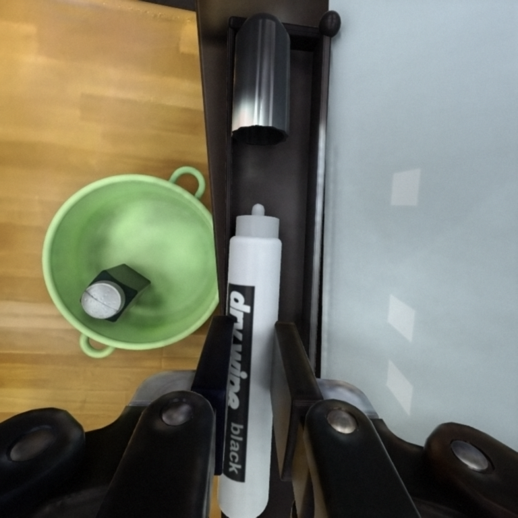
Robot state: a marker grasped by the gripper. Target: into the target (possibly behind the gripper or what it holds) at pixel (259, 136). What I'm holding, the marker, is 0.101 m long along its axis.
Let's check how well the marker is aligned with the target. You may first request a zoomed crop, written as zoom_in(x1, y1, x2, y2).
zoom_in(130, 80, 410, 360)
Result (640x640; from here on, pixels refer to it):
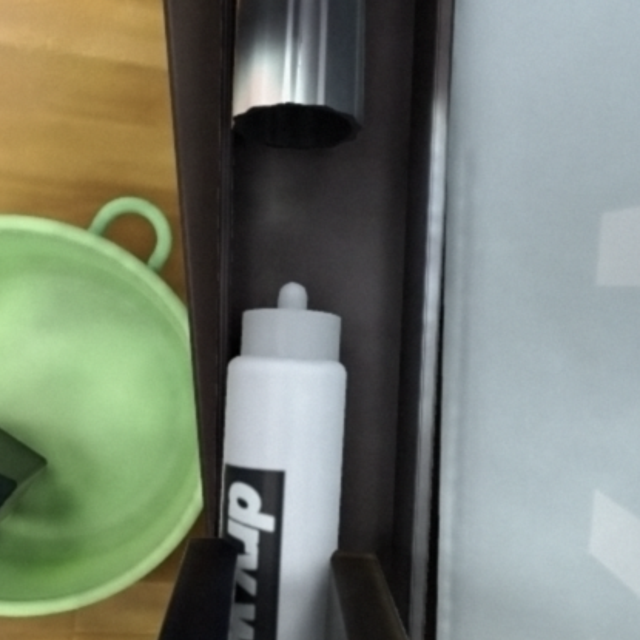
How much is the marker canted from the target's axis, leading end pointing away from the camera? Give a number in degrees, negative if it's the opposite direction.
5
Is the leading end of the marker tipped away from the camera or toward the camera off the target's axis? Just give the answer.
Away
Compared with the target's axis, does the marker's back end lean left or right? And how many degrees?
1 deg left
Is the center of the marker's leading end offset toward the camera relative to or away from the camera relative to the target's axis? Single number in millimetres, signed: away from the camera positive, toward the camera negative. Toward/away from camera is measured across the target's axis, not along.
1.8
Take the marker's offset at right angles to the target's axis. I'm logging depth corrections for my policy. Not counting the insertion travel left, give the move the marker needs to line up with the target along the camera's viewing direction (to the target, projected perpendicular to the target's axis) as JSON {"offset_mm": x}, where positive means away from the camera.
{"offset_mm": -1.8}
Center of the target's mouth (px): [296, 128]
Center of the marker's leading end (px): [293, 282]
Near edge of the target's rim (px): [297, 106]
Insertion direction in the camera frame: [0.03, -0.99, -0.10]
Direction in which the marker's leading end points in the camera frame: [0.05, -1.00, -0.01]
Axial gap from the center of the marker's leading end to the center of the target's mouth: 21.2 mm
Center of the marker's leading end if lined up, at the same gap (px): [291, 280]
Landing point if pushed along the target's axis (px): [298, 132]
